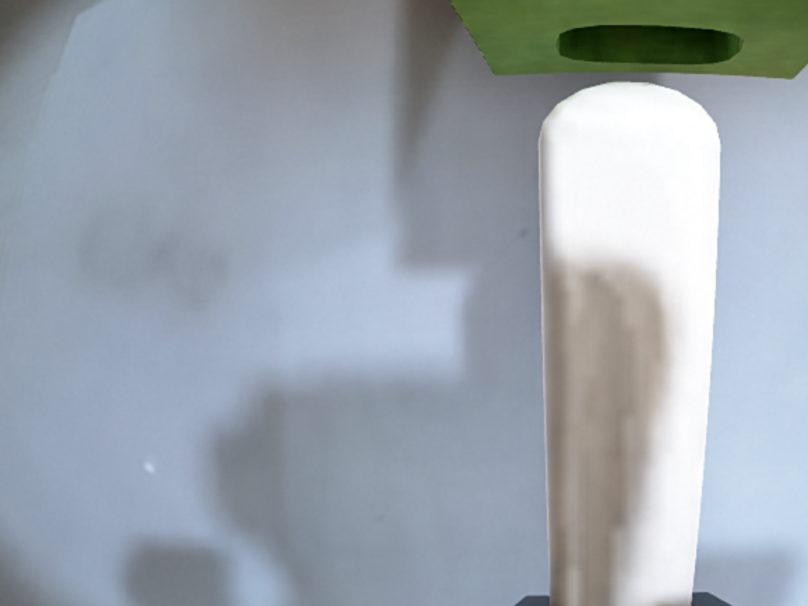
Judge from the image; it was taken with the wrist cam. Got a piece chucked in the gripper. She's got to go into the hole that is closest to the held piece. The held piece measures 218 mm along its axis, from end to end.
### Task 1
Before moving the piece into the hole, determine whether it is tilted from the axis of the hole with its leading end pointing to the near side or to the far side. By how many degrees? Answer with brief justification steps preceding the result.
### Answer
If it were straight, the piece would be seen about 75° from end-on
It's seen about 86° from end-on
Its tail end leans 86 - 75 = 11° to the far side, so its leading end points to the near side
Answer: near side, 11°
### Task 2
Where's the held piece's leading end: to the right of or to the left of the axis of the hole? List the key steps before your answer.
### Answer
Leading end at (629, 82), hole at (649, 46)
Gap along the axis ≈ 4.6 mm
Pushed straight in, it lands at (628, 44)
Its miss has a component of 20.7 px left
Scale that way ≈ 9.04 px/mm
Offset = 20.7 / 9.04 = 2.3 mm
Answer: left
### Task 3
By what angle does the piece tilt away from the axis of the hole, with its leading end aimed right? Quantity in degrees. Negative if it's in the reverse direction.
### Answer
1
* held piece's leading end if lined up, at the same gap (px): (649, 84)
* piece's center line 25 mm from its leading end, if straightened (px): (630, 305)
